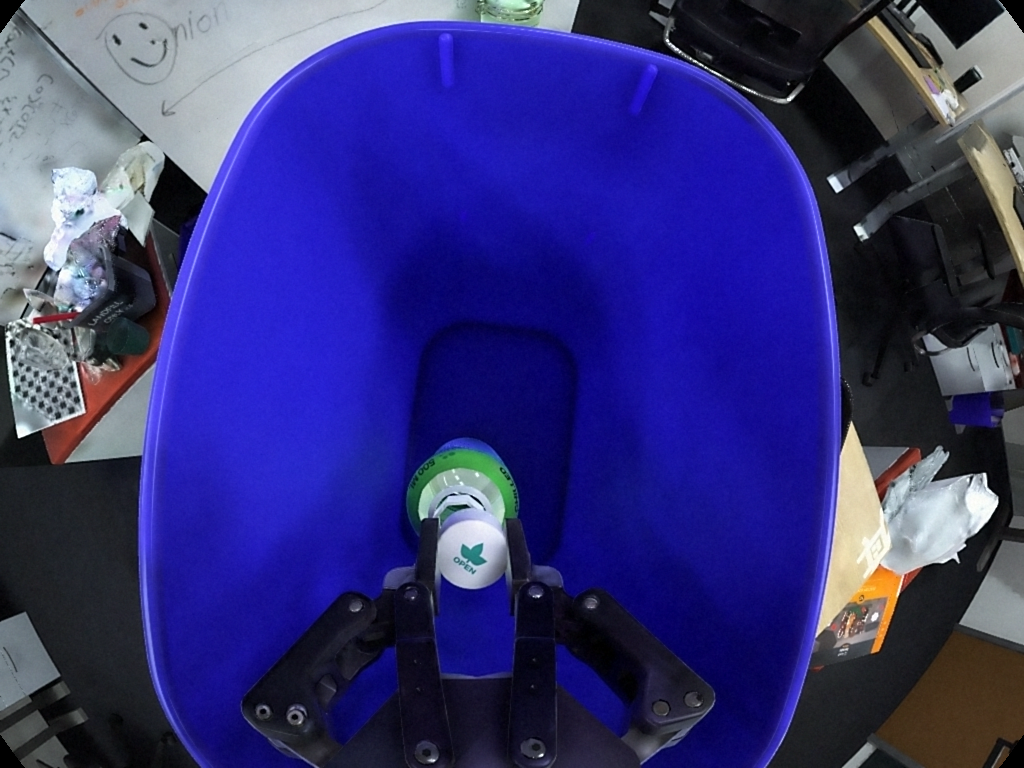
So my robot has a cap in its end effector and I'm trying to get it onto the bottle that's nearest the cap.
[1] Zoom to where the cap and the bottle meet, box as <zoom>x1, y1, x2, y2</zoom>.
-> <zoom>400, 470, 540, 610</zoom>
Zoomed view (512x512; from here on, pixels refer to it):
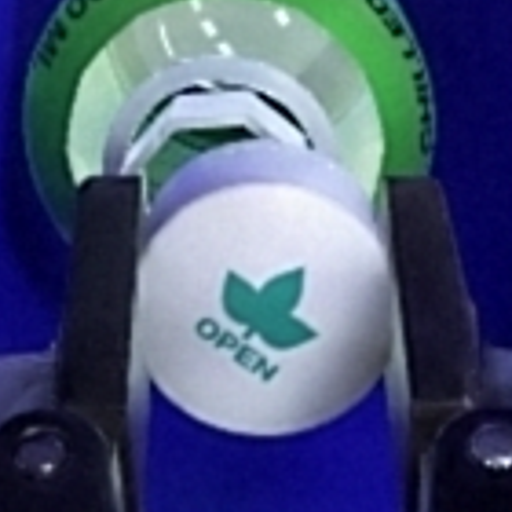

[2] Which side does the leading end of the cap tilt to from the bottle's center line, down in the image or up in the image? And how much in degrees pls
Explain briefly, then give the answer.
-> Leading end at (262, 258)
20 mm back along its center line: (264, 311)
If it were straight, that would be at (262, 308)
The difference has a component of 3.2 px down in the image
At about 8.67 px/mm, that's 3.2 / 8.67 = 0.4 mm
Its tail end leans asin(0.4 / 20) = 1° that way, so its leading end points up in the image
So: 1 degree up

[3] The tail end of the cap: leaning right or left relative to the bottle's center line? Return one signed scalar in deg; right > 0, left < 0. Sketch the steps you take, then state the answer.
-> Leading end at (262, 258)
20 mm back along its center line: (264, 311)
If it were straight, that would be at (262, 308)
The difference has a component of 2.0 px right
At about 9.33 px/mm, that's 2.0 / 9.33 = 0.2 mm
Its tail end leans asin(0.2 / 20) = 1° that way, so its leading end points left
So: 1

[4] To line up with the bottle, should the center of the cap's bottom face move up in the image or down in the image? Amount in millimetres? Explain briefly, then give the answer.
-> Leading end at (262, 258), bottle at (216, 206)
Gap along the axis ≈ 5.0 mm
Pushed straight on, it lands at (263, 247)
Its miss has a component of 40.8 px down in the image
Scale that way ≈ 7.76 px/mm
Offset = 40.8 / 7.76 = 5.3 mm
So: 5.3 mm up

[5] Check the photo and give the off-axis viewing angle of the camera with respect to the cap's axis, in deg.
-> 17

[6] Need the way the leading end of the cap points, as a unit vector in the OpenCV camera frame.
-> [-0.10, 0.07, 0.99]

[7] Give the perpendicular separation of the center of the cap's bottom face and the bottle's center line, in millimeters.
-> 7.7
